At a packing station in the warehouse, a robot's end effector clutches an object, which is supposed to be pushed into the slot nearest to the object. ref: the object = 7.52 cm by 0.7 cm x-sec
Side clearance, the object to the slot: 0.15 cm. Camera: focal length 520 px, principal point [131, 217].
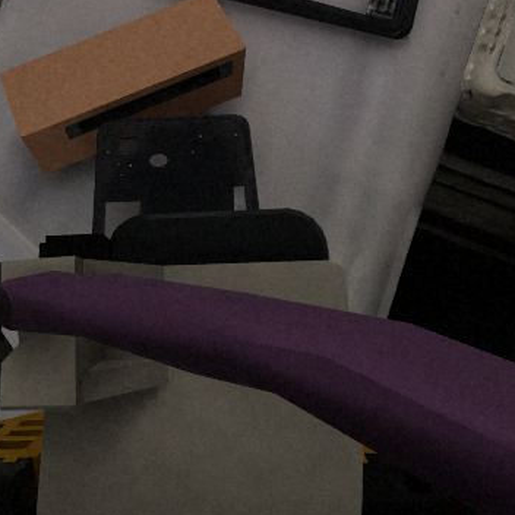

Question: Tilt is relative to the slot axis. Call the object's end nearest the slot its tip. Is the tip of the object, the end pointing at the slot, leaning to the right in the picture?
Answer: Yes
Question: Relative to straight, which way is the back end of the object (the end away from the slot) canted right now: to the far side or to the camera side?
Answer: Camera side
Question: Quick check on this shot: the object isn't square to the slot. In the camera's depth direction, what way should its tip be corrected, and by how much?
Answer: Toward the camera, 8°
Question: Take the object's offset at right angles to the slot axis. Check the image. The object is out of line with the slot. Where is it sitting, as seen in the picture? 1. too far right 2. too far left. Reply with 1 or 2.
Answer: 1
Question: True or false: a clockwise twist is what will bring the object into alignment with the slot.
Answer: False
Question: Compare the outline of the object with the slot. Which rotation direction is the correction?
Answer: Counterclockwise
